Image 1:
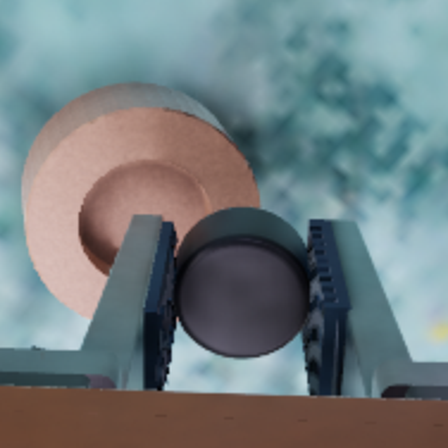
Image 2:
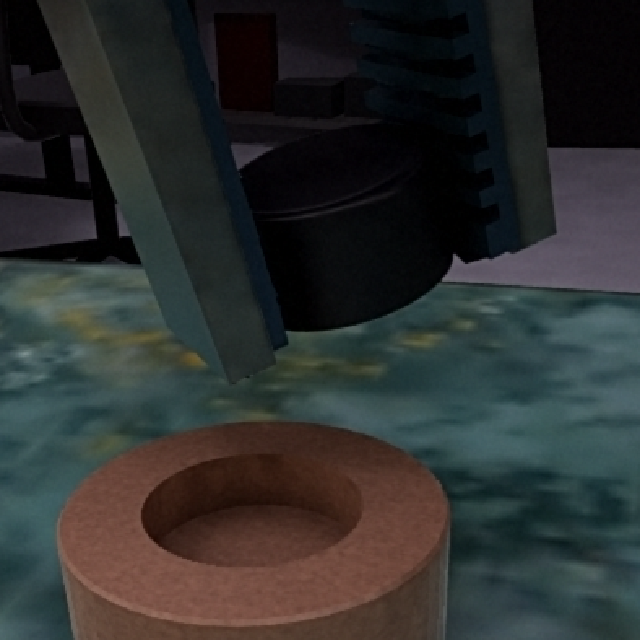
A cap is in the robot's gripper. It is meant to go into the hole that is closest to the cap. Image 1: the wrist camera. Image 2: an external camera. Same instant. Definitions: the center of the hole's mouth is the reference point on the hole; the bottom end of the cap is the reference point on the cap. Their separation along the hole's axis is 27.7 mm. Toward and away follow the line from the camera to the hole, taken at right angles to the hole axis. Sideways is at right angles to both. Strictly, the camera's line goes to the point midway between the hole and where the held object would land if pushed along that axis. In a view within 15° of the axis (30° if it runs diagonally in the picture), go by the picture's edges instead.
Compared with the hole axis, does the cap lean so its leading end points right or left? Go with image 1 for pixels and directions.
Right

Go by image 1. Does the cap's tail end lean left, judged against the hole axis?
Yes

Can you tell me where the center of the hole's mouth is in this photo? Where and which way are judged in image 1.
(146, 224)

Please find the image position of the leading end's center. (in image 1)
(242, 268)

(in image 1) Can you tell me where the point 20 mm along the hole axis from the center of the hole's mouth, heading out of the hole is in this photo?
(160, 262)

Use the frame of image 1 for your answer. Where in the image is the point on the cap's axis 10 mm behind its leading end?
(242, 292)

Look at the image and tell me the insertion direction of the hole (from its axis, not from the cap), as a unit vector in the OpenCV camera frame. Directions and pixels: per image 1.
[-0.20, -0.45, 0.87]

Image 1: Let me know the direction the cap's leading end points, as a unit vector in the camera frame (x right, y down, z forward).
[0.04, -0.47, 0.88]

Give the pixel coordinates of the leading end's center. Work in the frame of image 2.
(347, 276)

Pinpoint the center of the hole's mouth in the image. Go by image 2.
(252, 505)

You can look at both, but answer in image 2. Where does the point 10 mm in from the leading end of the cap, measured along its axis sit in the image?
(329, 199)

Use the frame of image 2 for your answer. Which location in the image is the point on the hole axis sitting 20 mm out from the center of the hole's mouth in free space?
(242, 362)

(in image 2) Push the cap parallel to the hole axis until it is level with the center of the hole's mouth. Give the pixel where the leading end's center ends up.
(349, 476)

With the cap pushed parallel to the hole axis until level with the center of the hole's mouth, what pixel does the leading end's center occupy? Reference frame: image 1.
(212, 216)

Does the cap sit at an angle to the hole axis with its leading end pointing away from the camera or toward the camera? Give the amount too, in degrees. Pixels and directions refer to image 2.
Away, 7°
